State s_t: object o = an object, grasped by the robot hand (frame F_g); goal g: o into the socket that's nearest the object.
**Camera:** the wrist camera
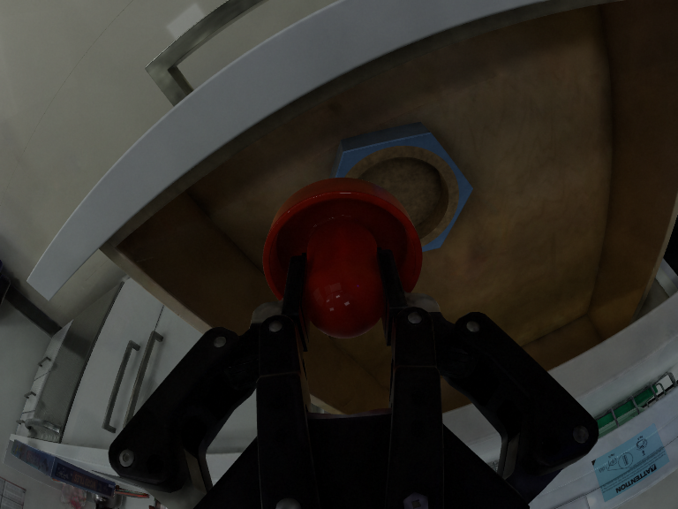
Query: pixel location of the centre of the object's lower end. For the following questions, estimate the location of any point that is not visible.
(342, 246)
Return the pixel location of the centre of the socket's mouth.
(399, 205)
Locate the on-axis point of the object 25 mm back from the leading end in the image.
(343, 275)
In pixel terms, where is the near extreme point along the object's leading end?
(319, 179)
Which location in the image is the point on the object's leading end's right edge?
(412, 228)
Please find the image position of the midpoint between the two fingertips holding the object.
(343, 266)
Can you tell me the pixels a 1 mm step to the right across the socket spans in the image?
1.4
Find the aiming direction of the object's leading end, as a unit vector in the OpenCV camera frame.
[-0.02, -0.52, 0.85]
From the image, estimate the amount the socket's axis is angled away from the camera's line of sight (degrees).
35
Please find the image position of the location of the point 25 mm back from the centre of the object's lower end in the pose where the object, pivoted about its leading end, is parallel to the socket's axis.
(345, 282)
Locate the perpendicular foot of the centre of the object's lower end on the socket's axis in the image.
(422, 265)
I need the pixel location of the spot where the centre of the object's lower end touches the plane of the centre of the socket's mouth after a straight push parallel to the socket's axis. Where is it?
(335, 187)
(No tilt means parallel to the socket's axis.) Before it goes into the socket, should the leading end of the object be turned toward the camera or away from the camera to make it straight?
toward
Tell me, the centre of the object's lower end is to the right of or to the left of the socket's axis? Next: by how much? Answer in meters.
0.039 m left
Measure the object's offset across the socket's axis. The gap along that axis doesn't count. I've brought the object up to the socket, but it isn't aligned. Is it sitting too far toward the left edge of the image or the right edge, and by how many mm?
The left edge, 39 mm
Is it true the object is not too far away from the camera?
Yes
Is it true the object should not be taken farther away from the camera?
No
